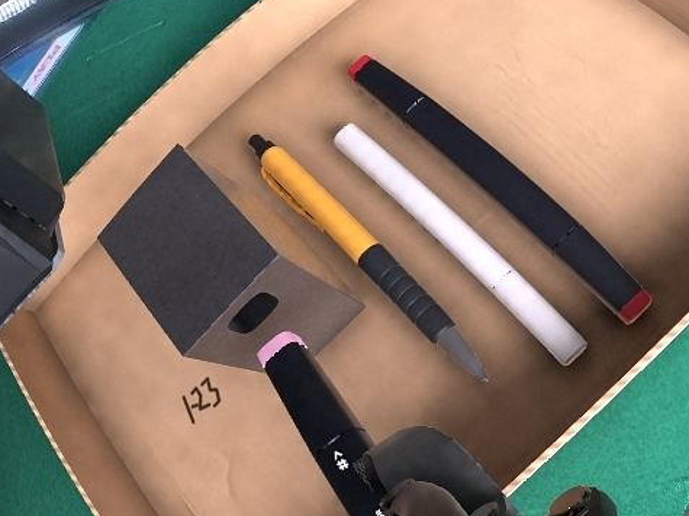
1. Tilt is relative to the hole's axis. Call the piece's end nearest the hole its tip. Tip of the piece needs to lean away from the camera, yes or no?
No

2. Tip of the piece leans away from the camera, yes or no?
Yes

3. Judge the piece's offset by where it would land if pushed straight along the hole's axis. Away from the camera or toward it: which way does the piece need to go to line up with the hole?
toward

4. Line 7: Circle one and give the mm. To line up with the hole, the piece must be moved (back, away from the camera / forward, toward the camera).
Forward, toward the camera, 3.5 mm

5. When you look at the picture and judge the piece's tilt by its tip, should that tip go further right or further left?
The tip should go further left.

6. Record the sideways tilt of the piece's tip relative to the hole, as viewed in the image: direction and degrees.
Right, 7°

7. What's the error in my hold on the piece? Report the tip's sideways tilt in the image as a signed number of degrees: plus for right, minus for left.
7°
